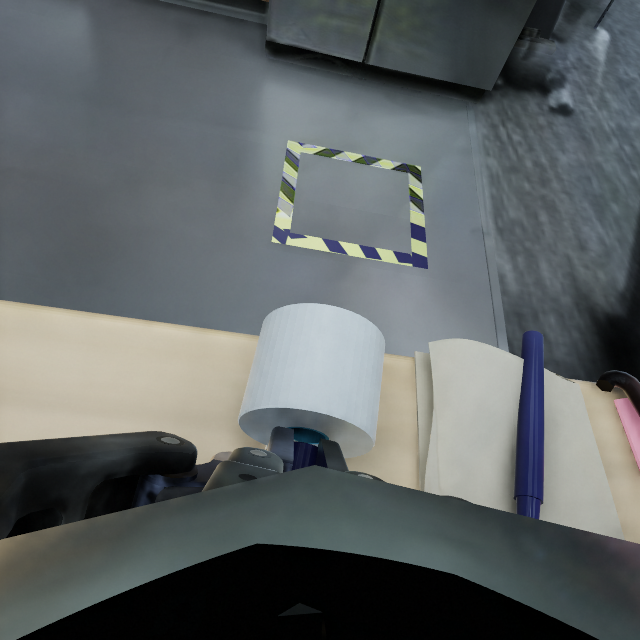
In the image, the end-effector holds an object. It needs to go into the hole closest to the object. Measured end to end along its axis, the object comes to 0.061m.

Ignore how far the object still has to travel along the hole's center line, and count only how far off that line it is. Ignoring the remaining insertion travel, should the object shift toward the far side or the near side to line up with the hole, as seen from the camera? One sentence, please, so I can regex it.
It should shift toward the far side.
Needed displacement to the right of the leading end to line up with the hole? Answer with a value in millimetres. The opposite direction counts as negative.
0.0
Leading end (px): (303, 447)
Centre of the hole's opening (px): (305, 435)
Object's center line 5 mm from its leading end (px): (300, 463)
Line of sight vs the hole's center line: 71 degrees
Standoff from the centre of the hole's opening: 4.8 mm
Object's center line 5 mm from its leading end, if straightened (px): (300, 463)
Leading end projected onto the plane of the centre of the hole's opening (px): (306, 432)
